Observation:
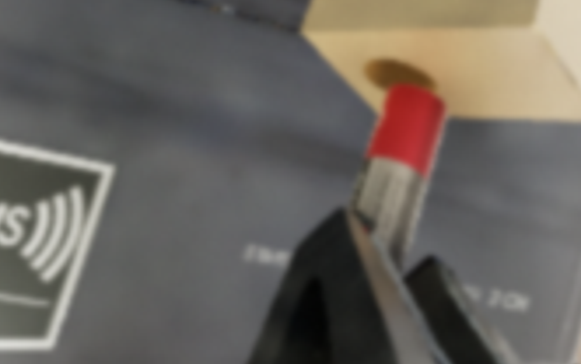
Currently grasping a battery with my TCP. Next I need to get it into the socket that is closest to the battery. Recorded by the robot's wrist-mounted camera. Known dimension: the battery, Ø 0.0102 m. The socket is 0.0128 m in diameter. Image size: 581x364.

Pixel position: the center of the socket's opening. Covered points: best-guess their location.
(400, 79)
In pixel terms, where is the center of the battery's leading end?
(420, 91)
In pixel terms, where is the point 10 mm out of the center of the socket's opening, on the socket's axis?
(382, 137)
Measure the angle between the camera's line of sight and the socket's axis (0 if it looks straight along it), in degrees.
65
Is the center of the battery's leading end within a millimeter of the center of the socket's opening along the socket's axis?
yes
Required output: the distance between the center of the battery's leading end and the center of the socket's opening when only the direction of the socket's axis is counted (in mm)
0.6
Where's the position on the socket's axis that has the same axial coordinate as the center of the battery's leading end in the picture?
(399, 83)
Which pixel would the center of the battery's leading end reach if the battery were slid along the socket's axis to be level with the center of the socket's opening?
(421, 88)
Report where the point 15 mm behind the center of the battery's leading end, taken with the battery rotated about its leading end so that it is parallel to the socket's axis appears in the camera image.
(395, 180)
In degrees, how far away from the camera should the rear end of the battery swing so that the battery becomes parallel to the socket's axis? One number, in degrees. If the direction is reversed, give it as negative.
-1
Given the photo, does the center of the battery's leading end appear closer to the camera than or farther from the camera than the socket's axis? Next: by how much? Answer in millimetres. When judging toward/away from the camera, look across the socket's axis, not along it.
0.5 mm farther
